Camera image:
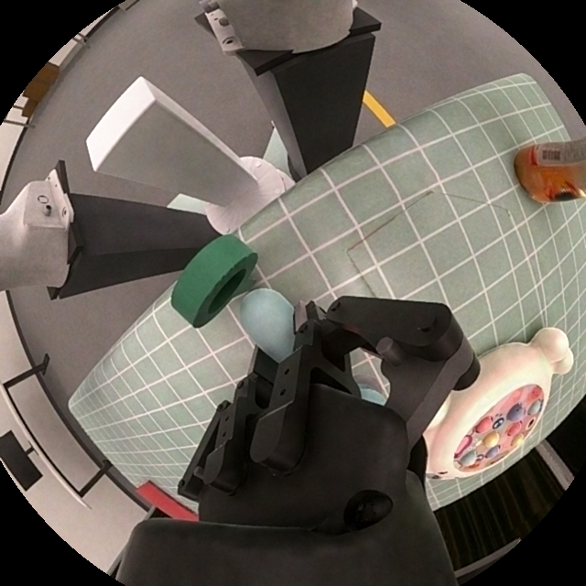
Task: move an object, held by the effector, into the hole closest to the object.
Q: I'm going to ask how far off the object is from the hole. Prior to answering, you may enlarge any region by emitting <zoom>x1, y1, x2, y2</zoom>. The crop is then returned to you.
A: <zoom>160, 240, 300, 380</zoom>
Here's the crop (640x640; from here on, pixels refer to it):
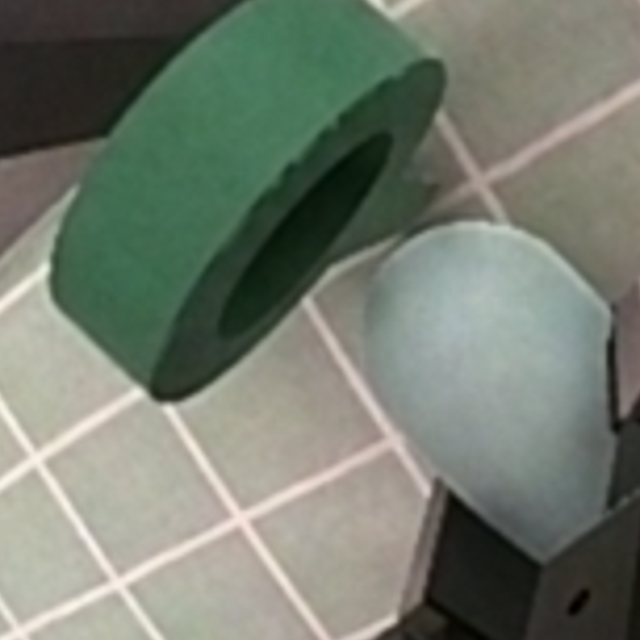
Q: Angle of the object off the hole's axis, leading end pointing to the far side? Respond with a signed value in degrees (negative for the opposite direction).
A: 4
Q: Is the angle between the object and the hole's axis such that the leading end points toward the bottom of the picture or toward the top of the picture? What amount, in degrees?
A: 9° up
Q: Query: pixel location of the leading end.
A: x=398, y=251
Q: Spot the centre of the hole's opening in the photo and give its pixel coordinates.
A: x=306, y=238
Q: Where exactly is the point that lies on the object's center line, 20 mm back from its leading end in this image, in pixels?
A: x=494, y=362
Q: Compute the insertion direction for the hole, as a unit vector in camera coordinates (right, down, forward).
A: [-0.77, -0.64, -0.01]
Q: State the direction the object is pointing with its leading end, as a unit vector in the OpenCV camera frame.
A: [-0.67, -0.74, 0.09]
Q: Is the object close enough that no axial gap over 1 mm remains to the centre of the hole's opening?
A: No
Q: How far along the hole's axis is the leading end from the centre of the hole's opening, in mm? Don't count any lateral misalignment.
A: 11.0 mm
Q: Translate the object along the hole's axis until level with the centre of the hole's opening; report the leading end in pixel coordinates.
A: x=337, y=200
